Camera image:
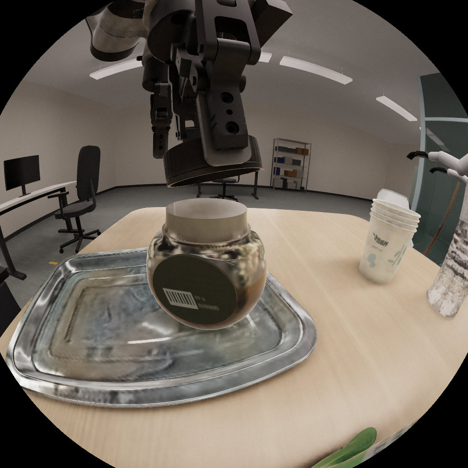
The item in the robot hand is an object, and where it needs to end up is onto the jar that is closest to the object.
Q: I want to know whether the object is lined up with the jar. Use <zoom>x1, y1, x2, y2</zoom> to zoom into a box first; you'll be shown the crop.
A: <zoom>130, 140, 290, 300</zoom>
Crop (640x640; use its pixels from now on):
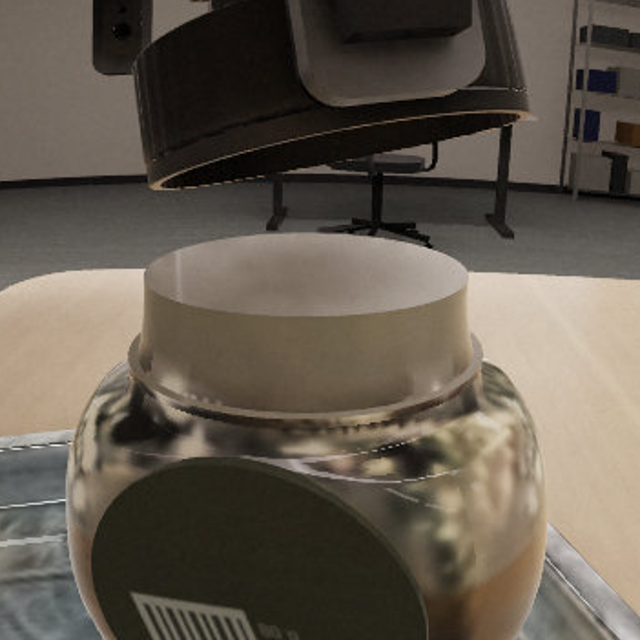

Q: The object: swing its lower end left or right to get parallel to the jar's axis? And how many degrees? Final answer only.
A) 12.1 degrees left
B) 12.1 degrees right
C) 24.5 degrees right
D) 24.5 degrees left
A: A

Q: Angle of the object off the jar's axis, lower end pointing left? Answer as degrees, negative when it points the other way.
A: -12.1

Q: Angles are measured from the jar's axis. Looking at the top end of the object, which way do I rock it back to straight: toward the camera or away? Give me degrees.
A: Toward the camera, 10.1°

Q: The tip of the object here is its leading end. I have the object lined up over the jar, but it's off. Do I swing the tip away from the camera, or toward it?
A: Away from the camera.

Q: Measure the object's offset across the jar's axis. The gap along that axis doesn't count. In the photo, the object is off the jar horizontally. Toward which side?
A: The right side

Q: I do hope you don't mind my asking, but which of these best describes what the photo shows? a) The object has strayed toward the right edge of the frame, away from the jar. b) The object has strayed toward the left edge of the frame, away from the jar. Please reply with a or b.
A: a
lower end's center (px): (340, 149)
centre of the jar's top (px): (305, 265)
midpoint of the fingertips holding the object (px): (324, 126)
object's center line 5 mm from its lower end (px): (334, 120)
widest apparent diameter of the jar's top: 325 px
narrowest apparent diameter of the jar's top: 84 px
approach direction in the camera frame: [-0.05, 0.92, 0.39]
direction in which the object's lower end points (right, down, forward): [0.18, 0.95, 0.25]
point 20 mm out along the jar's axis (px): (307, 147)
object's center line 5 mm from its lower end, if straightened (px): (341, 119)
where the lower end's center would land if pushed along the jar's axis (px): (337, 264)
